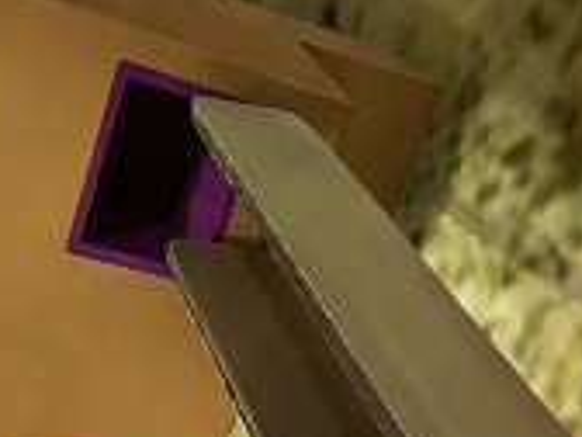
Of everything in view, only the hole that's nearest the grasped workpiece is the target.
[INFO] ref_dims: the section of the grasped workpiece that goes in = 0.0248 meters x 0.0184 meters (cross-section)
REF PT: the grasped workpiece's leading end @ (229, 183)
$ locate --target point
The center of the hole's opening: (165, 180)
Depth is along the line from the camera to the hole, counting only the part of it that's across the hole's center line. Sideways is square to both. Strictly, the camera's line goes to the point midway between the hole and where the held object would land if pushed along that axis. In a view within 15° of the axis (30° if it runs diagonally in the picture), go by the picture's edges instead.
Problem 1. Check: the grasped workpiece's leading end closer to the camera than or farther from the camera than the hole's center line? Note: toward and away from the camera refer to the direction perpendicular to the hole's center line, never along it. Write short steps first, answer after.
Leading end at (229, 183), hole at (165, 180)
Gap along the axis ≈ 4.1 mm
Pushed straight in, it lands at (223, 173)
Its miss has a component of 21.8 px farther from the camera
Scale that way ≈ 6.3 px/mm
Offset = 21.8 / 6.3 = 3.5 mm
Final answer: farther
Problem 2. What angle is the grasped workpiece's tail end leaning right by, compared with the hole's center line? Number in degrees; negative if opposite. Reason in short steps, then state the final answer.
Leading end at (229, 183)
50 mm back along its center line: (324, 330)
If it were straight, that would be at (322, 332)
The difference has a component of 2.0 px right
At about 8.04 px/mm, that's 2.0 / 8.04 = 0.2 mm
Its tail end leans asin(0.2 / 50) = 0° that way
Final answer: 0
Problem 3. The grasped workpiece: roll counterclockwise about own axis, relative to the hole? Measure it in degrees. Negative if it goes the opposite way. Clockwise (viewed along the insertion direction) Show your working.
Across its leading end, its midline runs from (177, 175) to (280, 190)
Matched to the hole, that would run from (179, 167) to (278, 197)
So it's rolled about 8° counterclockwise
Final answer: 8
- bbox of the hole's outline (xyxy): [79, 77, 253, 272]
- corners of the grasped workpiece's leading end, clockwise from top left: (190, 93), (296, 112), (265, 263), (165, 252)
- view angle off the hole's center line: 23 deg
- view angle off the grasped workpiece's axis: 24 deg
